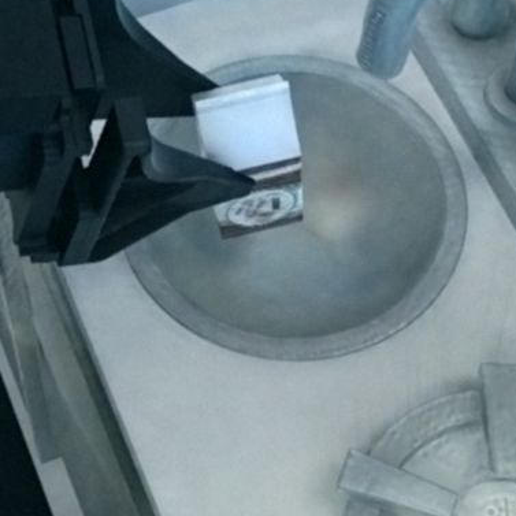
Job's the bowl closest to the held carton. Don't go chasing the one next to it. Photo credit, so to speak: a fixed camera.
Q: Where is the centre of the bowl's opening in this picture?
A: x=292, y=196
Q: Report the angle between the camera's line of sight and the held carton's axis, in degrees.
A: 22
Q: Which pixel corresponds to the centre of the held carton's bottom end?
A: x=252, y=191
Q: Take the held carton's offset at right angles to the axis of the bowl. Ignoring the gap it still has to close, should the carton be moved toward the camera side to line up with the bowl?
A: No
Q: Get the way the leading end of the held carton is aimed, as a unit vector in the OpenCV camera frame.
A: [0.03, 0.43, 0.90]
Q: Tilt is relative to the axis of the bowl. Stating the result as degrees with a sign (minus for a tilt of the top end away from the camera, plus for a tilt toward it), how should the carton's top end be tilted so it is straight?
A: -9°
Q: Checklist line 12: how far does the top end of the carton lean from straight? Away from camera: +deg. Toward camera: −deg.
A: -9°
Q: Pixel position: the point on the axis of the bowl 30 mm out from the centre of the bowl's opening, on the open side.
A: x=295, y=161
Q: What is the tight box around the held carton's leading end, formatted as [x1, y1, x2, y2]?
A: [202, 144, 304, 240]
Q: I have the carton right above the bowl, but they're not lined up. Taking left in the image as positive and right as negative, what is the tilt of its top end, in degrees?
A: 3°
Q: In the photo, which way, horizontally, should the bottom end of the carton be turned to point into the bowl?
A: Left
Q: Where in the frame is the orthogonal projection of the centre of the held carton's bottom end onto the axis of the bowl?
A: x=293, y=183
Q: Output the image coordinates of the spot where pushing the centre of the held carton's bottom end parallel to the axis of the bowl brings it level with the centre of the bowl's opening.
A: x=252, y=204
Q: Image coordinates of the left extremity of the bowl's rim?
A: x=138, y=186
